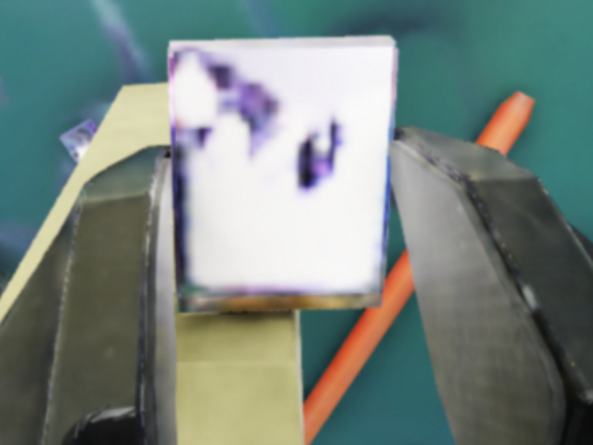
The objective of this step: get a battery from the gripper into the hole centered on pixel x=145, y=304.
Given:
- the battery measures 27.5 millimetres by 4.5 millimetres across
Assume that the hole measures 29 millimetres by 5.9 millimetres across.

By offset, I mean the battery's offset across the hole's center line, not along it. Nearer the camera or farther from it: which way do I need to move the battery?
Farther from it.
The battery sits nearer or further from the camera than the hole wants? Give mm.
Nearer, 6 mm.
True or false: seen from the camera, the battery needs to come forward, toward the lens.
False
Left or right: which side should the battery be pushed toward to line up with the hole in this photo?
left
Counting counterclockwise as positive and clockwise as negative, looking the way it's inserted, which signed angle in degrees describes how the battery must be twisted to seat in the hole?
-7°
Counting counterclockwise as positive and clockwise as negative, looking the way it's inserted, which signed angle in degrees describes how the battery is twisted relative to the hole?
7°
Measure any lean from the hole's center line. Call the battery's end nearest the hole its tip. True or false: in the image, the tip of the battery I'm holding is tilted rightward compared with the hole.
False
